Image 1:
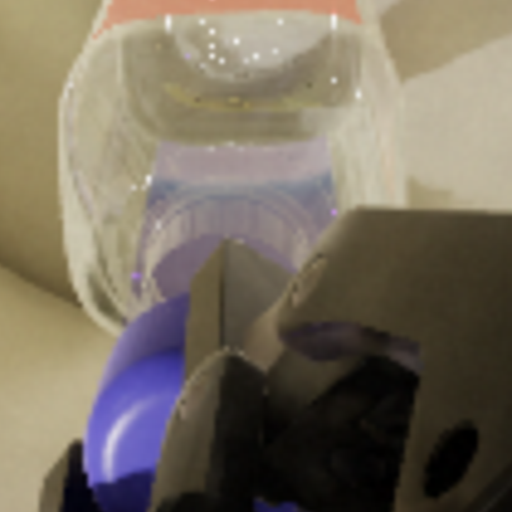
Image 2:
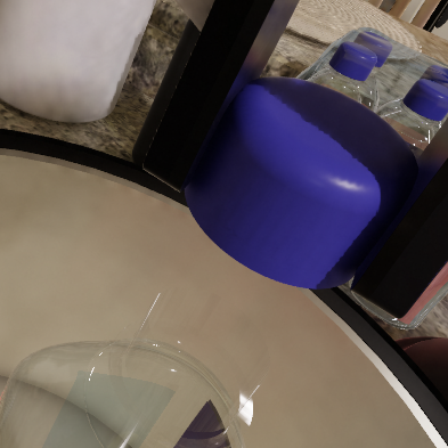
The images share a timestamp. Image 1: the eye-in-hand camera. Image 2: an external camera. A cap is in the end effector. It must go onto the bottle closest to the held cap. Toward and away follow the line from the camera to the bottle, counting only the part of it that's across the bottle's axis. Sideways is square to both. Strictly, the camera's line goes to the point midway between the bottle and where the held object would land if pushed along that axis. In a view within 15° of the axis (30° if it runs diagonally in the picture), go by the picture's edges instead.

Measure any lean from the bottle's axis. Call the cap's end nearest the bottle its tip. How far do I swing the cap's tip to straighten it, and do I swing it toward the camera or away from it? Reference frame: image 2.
5°, toward the camera
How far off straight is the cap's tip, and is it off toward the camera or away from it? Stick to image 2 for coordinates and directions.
5°, away from the camera
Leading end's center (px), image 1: (221, 398)
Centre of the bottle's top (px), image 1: (224, 311)
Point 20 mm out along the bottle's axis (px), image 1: (221, 375)
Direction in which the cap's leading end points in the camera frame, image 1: [0.20, -0.35, 0.91]
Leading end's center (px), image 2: (270, 216)
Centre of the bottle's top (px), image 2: (209, 335)
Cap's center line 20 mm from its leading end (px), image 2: (332, 122)
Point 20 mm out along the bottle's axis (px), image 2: (255, 263)
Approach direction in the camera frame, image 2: [-0.29, 0.78, 0.55]
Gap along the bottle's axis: 30.3 mm
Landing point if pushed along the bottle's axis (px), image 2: (198, 332)
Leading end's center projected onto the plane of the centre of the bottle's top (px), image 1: (226, 297)
